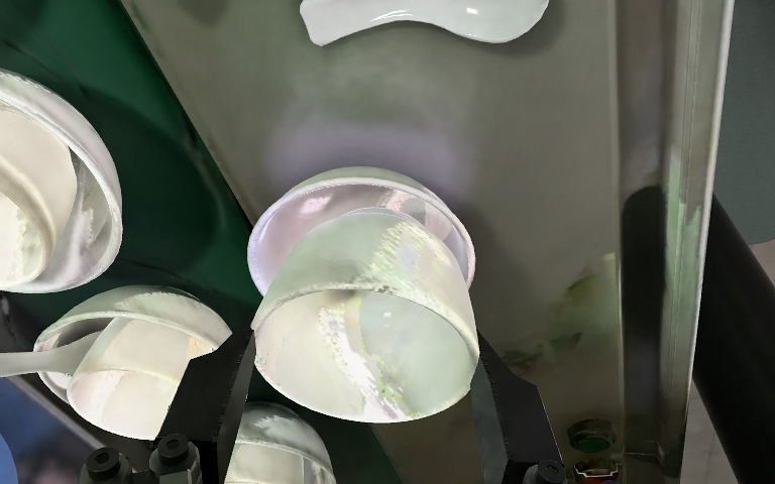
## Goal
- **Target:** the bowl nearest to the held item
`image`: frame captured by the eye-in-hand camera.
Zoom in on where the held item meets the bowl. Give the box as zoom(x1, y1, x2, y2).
zoom(150, 0, 580, 430)
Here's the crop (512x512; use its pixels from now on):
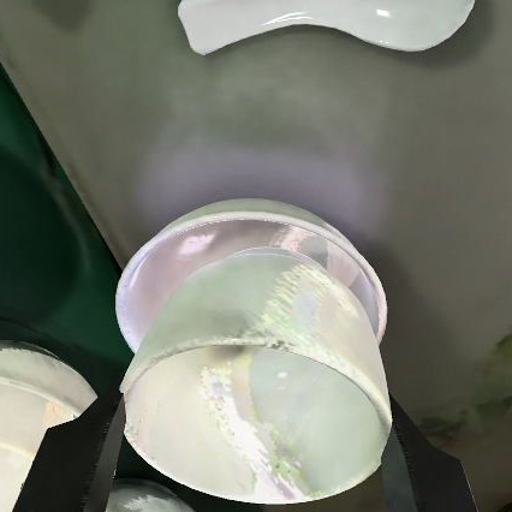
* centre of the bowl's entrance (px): [251, 322]
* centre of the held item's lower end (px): [272, 298]
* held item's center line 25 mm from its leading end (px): [263, 359]
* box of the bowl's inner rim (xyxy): [122, 220, 378, 401]
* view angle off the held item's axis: 44°
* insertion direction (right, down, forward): [0.02, -0.68, 0.74]
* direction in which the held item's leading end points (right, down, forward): [0.09, -0.68, 0.73]
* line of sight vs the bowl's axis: 45°
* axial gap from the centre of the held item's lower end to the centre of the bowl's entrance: 4.0 mm
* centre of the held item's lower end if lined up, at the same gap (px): [250, 331]
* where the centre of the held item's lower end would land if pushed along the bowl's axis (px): [273, 289]

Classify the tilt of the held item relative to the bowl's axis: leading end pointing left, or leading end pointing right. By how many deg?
4° right

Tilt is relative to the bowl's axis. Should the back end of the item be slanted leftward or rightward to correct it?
It should be slanted rightward.

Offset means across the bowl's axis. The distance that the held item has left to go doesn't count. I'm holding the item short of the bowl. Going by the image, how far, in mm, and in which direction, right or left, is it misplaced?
6.3 mm, right

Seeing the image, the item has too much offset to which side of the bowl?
The right

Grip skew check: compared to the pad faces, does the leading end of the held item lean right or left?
right

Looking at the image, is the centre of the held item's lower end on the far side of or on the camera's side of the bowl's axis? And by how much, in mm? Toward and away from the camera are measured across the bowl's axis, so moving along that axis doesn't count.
15.3 mm to the camera's side
